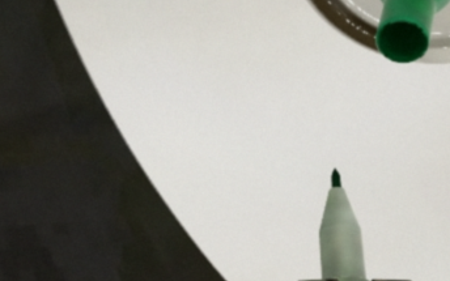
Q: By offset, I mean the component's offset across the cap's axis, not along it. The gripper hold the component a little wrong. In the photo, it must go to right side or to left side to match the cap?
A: Right side
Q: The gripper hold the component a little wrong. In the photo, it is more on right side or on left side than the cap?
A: Left side
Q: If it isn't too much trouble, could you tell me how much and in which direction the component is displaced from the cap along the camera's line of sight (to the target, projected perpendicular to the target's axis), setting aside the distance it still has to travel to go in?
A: 20.9 mm away from the camera
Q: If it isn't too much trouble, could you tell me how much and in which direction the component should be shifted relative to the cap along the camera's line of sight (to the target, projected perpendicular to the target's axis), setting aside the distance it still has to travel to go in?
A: 20.9 mm toward the camera
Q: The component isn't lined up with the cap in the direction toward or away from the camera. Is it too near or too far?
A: Too far
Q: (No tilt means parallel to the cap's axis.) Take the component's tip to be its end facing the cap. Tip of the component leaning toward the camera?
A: Yes
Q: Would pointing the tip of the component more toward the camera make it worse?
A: Yes
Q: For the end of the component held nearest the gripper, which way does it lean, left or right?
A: right
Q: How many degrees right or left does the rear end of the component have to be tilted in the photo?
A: 17° left.
